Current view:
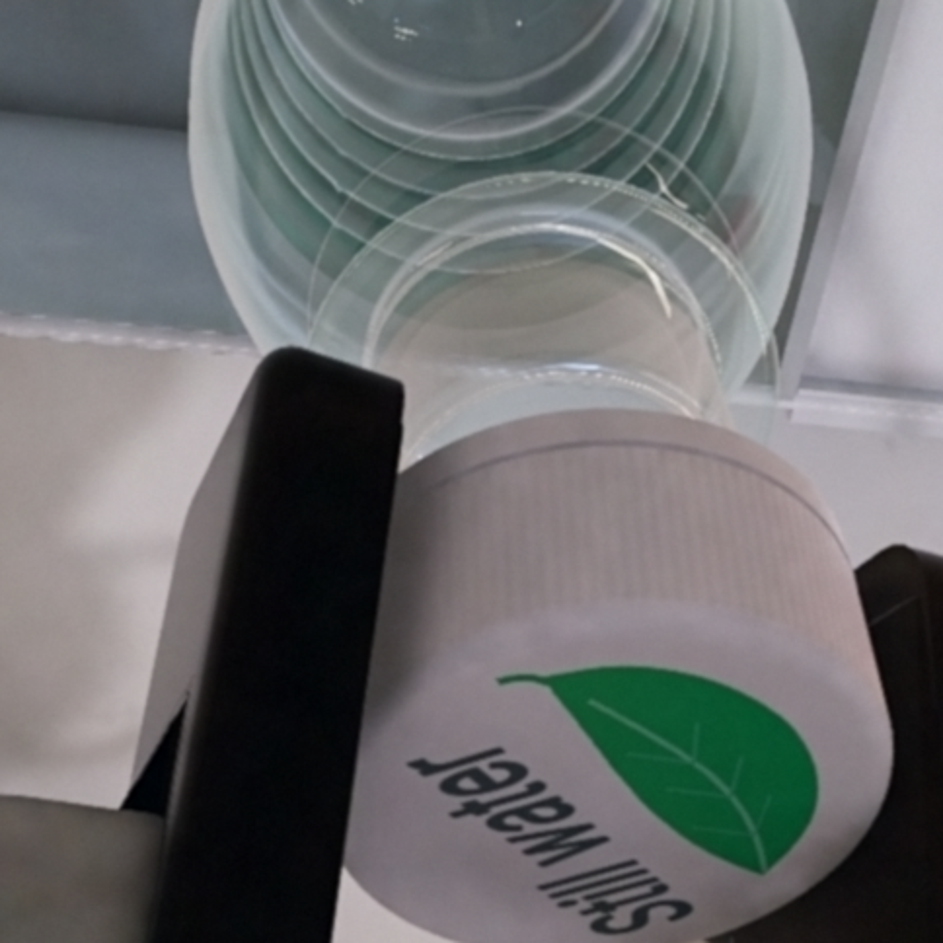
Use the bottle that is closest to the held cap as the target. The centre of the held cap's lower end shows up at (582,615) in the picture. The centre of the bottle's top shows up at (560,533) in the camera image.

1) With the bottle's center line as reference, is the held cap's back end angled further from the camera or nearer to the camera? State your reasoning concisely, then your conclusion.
If it were straight, the held cap would be seen about 37° from end-on
It's seen about 46° from end-on
Its back end leans 46 - 37 = 9° further from the camera, so its leading end points nearer to the camera
=> further
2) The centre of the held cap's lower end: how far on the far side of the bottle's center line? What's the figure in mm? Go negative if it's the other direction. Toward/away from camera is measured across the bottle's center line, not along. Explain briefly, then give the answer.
Leading end at (582,615), bottle at (560,533)
Gap along the axis ≈ 6.8 mm
Pushed straight on, it lands at (572,553)
Its miss has a component of 21.9 px further from the camera
Scale that way ≈ 12.69 px/mm
Offset = 21.9 / 12.69 = 1.7 mm
=> 1.7
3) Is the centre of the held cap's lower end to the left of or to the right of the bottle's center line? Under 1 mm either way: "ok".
ok
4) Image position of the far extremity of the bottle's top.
(585,683)
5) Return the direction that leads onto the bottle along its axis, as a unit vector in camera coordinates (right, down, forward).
[-0.08, -0.63, 0.78]
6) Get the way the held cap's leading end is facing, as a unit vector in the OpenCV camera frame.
[-0.08, -0.74, 0.67]
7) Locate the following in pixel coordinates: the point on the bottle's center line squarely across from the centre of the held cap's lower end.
(570,594)
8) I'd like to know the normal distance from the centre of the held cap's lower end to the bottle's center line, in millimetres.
1.8
